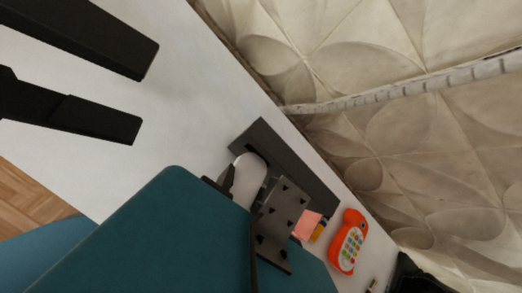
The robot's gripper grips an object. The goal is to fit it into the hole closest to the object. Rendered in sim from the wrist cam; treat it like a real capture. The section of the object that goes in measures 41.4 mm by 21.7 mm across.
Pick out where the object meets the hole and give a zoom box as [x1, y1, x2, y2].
[190, 120, 290, 220]
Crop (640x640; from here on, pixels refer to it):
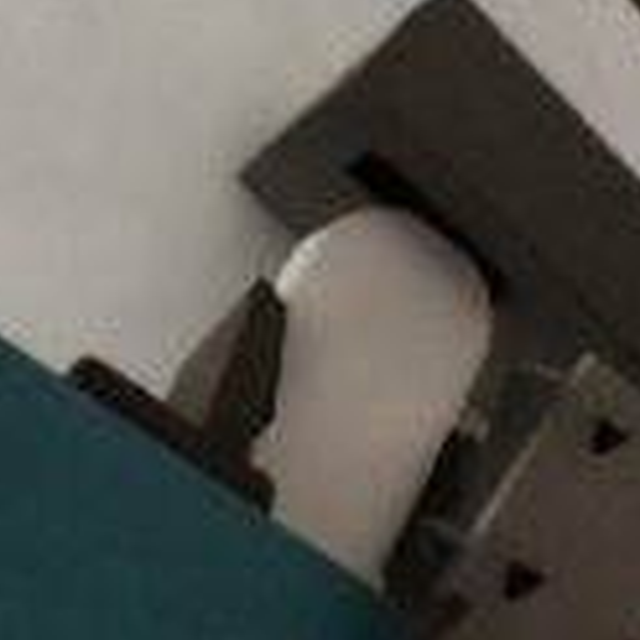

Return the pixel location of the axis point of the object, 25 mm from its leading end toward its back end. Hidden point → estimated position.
[369, 341]

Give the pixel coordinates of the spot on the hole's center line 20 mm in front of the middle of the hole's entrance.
[372, 304]

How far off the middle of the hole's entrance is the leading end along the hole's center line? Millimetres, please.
2.8 mm

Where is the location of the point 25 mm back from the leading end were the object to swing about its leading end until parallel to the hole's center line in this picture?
[346, 332]

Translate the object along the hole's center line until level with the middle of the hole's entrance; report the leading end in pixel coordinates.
[432, 233]

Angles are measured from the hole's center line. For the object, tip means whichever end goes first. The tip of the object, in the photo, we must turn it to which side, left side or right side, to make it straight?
right

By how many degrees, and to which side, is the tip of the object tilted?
11° to the left

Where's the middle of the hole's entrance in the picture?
[433, 234]

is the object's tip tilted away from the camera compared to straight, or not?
yes

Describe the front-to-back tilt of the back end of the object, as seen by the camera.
Leaning toward the camera

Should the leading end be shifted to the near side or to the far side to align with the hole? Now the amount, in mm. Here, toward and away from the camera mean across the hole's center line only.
Can't tell exactly from this view: probably between 10.0 mm to the near side and 5.0 mm to the far side. I'd look again from closer, or from another side.

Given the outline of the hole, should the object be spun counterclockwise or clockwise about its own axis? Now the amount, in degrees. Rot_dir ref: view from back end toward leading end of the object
counterclockwise, 2°
